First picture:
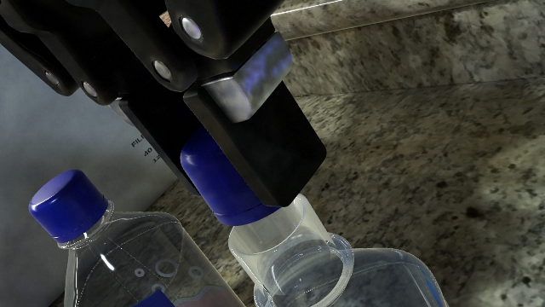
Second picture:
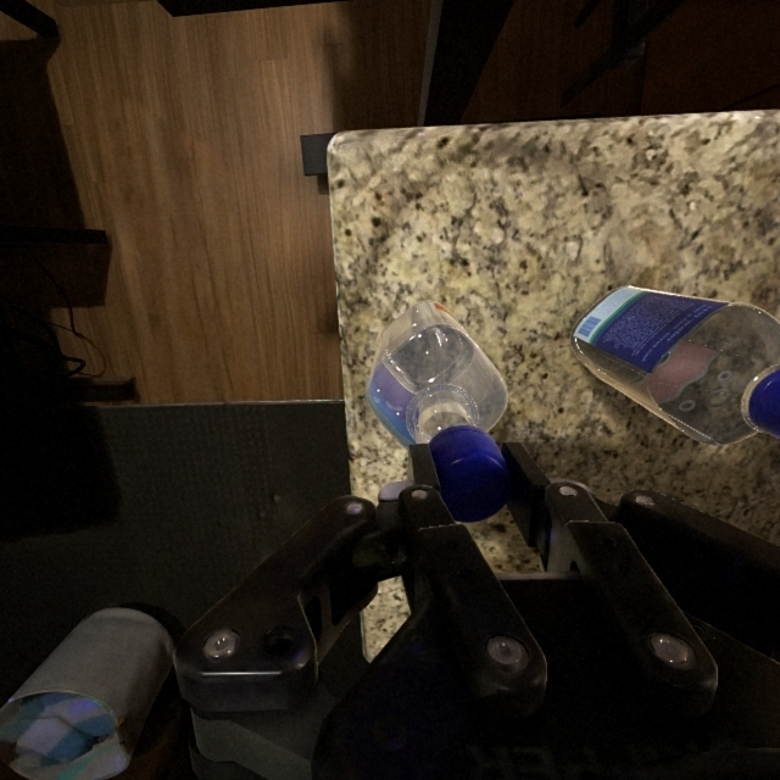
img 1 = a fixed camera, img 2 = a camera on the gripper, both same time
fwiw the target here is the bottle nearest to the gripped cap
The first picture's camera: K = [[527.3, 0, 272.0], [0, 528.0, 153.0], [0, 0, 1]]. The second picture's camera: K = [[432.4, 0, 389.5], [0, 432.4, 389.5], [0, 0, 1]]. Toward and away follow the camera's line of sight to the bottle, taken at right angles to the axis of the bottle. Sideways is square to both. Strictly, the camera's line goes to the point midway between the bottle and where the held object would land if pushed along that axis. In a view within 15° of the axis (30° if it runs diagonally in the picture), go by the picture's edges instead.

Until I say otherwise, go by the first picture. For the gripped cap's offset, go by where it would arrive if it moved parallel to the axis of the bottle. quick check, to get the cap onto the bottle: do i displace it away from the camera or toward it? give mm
toward the camera, 8 mm

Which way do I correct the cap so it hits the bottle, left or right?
left

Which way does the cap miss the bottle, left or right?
right

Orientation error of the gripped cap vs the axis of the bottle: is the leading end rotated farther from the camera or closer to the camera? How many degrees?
Closer, 4 degrees

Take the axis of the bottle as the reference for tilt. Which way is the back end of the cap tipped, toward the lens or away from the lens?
Away from the lens
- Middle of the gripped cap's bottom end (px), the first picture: (263, 189)
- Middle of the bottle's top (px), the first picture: (267, 223)
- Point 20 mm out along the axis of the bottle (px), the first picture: (230, 169)
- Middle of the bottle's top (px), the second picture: (446, 437)
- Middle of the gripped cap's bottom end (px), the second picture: (460, 459)
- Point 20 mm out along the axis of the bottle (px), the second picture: (452, 459)
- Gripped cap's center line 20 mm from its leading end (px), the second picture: (470, 487)
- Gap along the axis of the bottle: 5 mm
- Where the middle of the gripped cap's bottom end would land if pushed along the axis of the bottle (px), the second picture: (459, 454)
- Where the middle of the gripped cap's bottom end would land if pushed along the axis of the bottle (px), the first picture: (271, 202)
